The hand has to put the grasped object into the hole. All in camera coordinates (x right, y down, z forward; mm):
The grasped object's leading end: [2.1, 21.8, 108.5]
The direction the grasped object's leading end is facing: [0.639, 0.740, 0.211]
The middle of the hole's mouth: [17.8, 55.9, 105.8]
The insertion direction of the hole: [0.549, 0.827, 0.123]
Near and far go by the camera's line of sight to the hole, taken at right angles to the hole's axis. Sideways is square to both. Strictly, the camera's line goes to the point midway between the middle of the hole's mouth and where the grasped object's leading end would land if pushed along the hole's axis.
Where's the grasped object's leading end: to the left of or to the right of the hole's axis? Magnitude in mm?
6.7 mm right
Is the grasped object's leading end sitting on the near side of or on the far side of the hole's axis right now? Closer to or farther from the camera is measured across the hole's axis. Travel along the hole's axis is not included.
Far side
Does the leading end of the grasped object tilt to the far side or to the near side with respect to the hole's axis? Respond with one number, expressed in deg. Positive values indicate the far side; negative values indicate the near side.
4
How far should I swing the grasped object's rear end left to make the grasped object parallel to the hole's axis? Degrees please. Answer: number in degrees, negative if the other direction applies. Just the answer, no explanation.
-8
